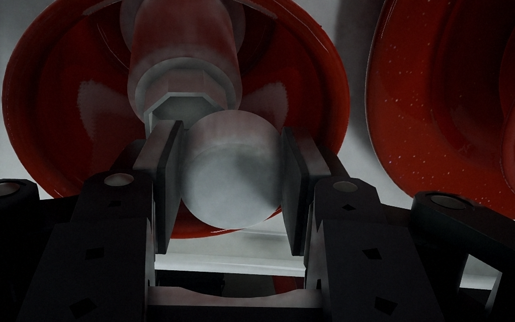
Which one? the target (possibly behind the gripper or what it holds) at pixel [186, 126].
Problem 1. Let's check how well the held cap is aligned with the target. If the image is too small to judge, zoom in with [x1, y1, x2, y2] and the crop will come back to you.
[100, 30, 350, 280]
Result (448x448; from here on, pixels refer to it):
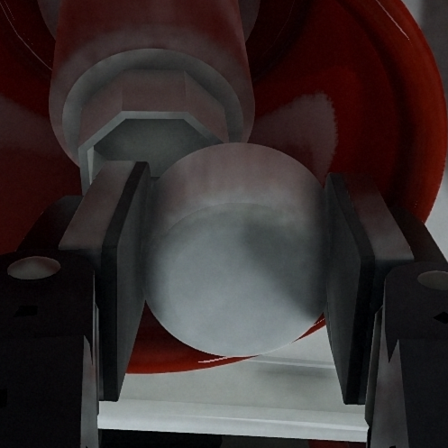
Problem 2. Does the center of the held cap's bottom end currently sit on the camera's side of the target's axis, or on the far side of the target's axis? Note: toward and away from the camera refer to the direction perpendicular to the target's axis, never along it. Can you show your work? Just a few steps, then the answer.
Leading end at (238, 233), target at (154, 172)
Gap along the axis ≈ 9.9 mm
Pushed straight on, it lands at (233, 194)
Its miss has a component of 28.4 px away from the camera
Scale that way ≈ 4.49 px/mm
Offset = 28.4 / 4.49 = 6.3 mm
Answer: Far side
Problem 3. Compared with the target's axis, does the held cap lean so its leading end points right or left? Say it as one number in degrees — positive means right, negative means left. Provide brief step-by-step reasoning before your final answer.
Leading end at (238, 233)
10 mm back along its center line: (238, 263)
If it were straight, that would be at (244, 277)
The difference has a component of 5.6 px left
At about 6.42 px/mm, that's 5.6 / 6.42 = 0.9 mm
Its back end leans asin(0.9 / 10) = 5° that way, so its leading end points right
Answer: +5
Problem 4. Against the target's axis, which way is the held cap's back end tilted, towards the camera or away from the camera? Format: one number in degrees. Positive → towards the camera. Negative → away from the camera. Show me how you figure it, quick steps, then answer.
If it were straight, the held cap would be seen about 44° from end-on
It's seen about 28° from end-on
Its back end leans 44 - 28 = 16° towards the camera, so its leading end points away from the camera
Answer: +16
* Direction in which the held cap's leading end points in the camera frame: [-0.05, -0.47, 0.88]
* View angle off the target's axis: 39°
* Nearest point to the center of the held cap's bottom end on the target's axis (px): (155, 211)
